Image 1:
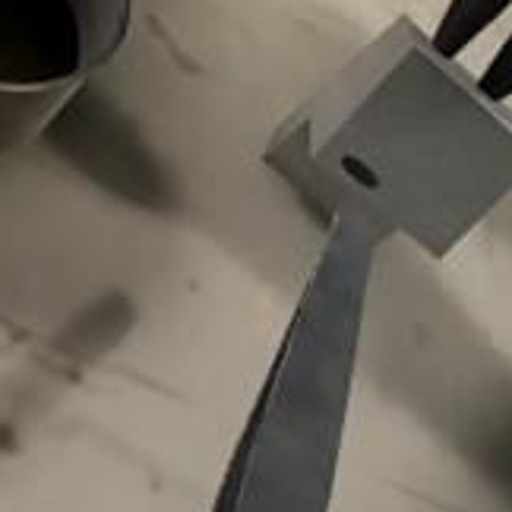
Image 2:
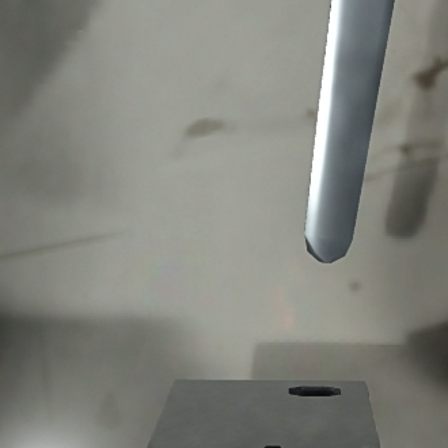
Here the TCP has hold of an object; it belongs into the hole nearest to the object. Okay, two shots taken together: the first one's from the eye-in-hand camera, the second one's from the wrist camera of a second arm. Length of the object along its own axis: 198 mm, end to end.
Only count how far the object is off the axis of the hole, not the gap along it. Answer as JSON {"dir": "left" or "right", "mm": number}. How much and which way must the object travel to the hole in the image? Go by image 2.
{"dir": "left", "mm": 2.2}

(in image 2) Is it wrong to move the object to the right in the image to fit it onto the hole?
Yes

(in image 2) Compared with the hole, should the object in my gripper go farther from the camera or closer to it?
It should go closer to the camera.

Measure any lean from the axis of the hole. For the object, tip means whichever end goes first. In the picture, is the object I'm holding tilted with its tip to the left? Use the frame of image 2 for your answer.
Yes

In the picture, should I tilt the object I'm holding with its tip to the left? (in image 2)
No

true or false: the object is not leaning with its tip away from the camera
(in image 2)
true

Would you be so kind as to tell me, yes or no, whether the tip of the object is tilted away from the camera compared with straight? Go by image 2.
No
